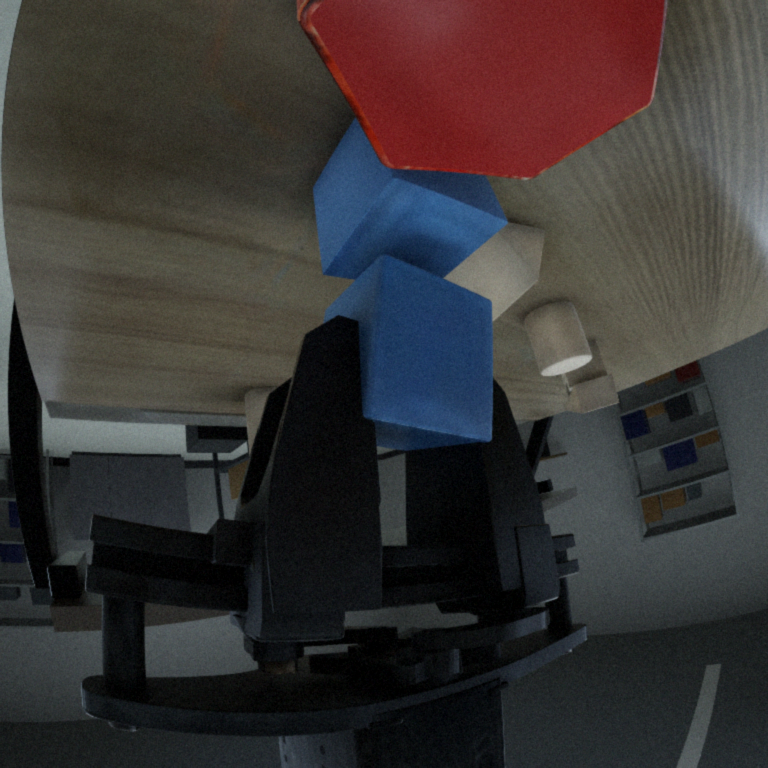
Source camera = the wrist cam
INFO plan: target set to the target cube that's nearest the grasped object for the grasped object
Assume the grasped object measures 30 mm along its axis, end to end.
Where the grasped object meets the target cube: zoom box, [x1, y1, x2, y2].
[200, 70, 630, 500]
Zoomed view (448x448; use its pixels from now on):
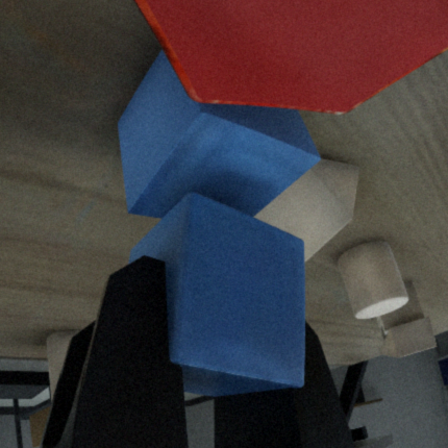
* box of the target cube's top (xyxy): [126, 111, 323, 232]
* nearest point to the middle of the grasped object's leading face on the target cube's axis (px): x=231, y=215
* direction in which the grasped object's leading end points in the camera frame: [0.09, -0.95, 0.28]

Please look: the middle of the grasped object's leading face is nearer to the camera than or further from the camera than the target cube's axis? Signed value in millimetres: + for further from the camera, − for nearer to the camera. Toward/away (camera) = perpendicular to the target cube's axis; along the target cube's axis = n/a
9.2

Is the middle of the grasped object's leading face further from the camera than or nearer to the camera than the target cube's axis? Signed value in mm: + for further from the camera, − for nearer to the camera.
9.2
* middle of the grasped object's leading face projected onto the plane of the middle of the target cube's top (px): x=206, y=213
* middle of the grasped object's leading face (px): x=213, y=243

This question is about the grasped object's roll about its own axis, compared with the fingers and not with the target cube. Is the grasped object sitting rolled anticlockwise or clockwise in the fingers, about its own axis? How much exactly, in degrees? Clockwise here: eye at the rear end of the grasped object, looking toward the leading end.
anticlockwise, 1°

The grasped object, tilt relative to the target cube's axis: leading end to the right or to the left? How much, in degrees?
right, 15°

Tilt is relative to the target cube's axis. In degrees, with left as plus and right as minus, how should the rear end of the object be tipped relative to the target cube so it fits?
-15°

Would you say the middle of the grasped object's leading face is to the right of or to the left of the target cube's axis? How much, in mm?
left, 5.0 mm
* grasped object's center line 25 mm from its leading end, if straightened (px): x=238, y=357
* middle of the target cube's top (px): x=223, y=184

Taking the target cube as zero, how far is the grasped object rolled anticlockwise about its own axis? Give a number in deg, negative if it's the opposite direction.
1

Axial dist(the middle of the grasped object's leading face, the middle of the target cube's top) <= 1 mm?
no
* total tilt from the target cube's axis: 15°
